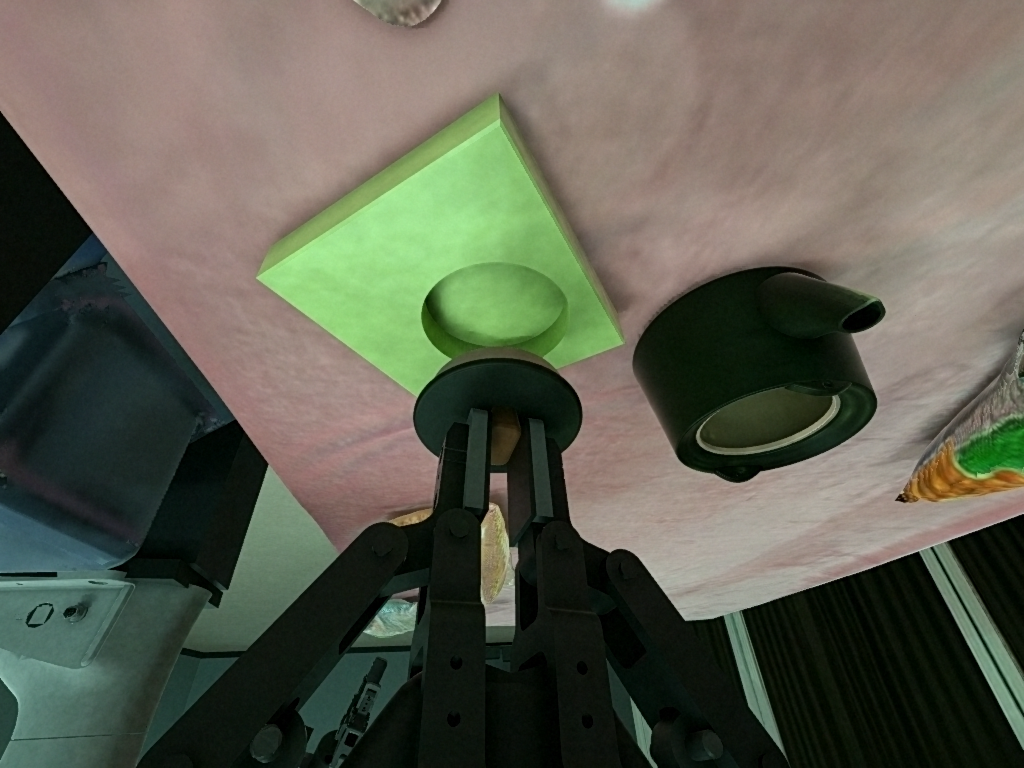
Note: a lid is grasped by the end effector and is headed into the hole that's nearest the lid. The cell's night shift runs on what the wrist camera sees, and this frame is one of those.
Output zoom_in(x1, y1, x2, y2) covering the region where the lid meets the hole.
zoom_in(310, 200, 620, 510)
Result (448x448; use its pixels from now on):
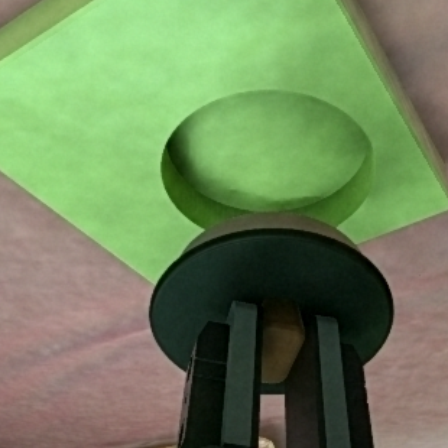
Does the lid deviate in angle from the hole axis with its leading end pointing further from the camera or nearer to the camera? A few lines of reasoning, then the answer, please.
If it were straight, the lid would be seen about 55° from end-on
It's seen about 46° from end-on
Its rear end leans 55 - 46 = 9° nearer to the camera, so its leading end points further from the camera
Answer: further
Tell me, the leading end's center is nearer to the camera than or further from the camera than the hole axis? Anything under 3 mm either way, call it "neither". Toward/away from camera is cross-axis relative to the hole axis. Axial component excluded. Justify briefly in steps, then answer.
Leading end at x=271, y=285, hole at x=269, y=177
Gap along the axis ≈ 35.1 mm
Pushed straight in, it lands at x=269, y=189
Its miss has a component of 11.7 px further from the camera
Scale that way ≈ 2.4 px/mm
Offset = 11.7 / 2.4 = 4.9 mm
Answer: further
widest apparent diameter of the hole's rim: 214 px
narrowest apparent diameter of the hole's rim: 154 px
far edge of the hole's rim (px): x=270, y=244
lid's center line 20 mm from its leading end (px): x=272, y=345
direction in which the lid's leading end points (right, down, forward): [-0.03, -0.70, 0.72]
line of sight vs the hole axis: 45°
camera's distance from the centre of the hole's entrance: 18.6 cm
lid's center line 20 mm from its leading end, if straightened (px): x=273, y=353
